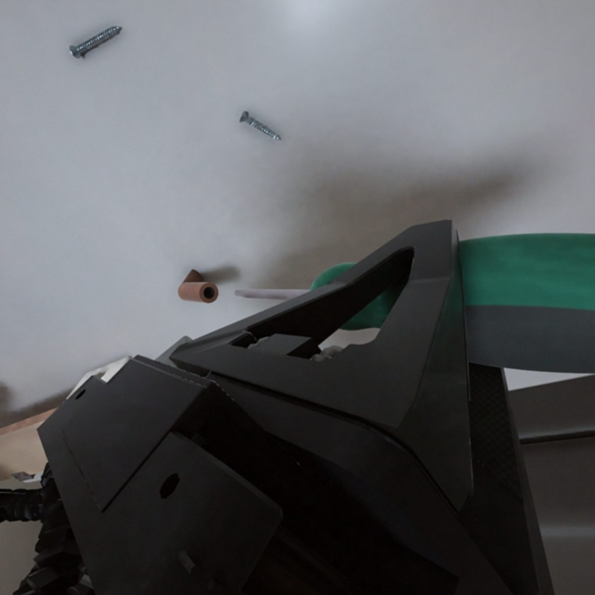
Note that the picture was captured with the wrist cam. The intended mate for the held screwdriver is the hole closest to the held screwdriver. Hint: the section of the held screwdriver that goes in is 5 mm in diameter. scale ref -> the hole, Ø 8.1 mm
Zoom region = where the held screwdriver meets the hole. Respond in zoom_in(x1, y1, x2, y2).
zoom_in(160, 220, 270, 330)
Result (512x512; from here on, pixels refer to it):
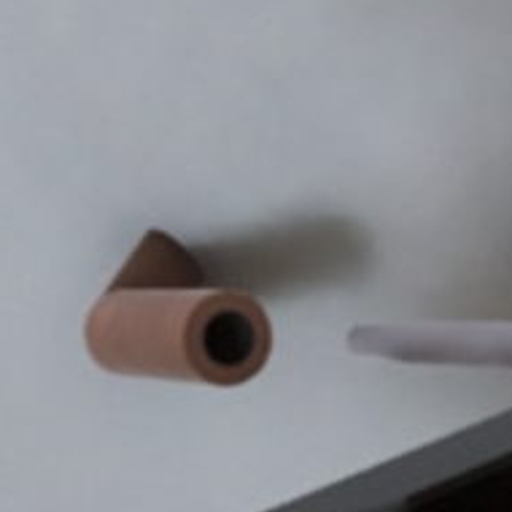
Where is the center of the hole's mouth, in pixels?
(228, 338)
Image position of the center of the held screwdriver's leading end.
(348, 340)
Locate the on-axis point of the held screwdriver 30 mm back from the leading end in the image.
(480, 343)
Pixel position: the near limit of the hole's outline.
(202, 337)
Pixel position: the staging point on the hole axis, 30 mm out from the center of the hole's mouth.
(325, 344)
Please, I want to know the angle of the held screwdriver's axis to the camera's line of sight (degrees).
29°
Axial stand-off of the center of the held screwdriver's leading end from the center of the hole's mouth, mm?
43.4 mm
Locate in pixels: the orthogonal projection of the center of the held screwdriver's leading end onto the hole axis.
(374, 347)
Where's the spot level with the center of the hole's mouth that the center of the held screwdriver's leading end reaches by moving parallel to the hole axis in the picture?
(204, 332)
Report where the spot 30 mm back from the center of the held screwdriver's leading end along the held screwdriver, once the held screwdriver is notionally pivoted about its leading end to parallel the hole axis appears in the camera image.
(478, 347)
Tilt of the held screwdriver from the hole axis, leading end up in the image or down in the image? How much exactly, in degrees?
Down, 1°
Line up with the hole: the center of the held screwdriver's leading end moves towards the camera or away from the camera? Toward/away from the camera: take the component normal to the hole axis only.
Away
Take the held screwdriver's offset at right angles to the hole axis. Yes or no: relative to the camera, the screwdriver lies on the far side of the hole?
No
